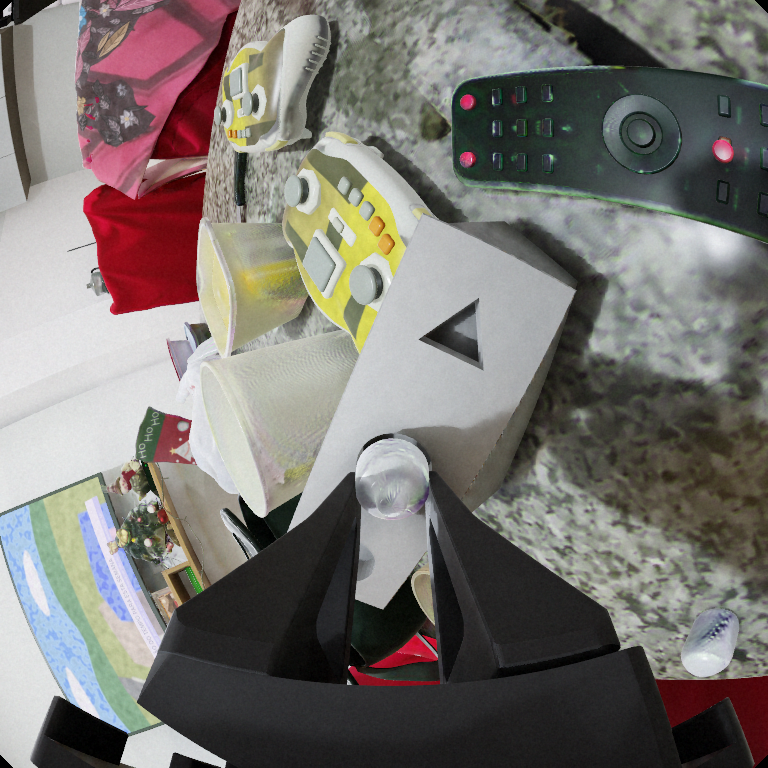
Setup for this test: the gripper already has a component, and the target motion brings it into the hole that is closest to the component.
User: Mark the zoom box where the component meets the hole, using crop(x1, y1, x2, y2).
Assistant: crop(320, 380, 480, 540)
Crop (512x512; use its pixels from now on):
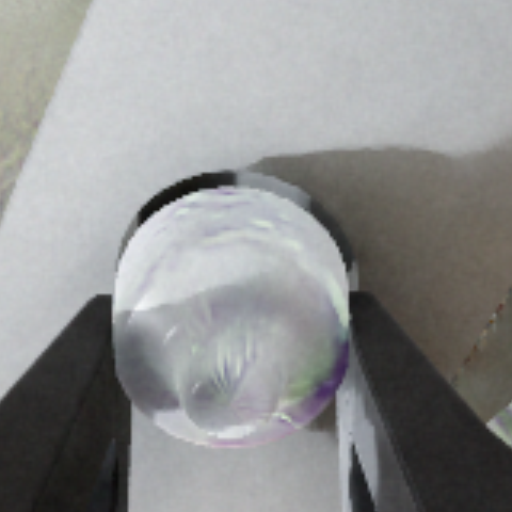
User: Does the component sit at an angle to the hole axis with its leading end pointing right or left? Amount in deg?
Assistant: 6° left
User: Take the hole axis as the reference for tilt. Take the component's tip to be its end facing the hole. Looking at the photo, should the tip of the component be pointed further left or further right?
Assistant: It should be pointed further right.
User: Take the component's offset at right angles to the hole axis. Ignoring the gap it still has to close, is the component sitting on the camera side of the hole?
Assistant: Yes
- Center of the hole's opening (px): (236, 282)
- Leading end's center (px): (232, 286)
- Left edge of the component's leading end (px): (119, 265)
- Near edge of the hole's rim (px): (261, 173)
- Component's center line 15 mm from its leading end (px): (230, 367)
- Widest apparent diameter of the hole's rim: 242 px
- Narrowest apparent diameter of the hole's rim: 210 px
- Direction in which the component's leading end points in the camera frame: [0.03, -0.26, 0.96]
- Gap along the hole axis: 6.0 mm
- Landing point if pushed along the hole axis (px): (238, 259)
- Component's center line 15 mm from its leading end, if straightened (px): (213, 366)
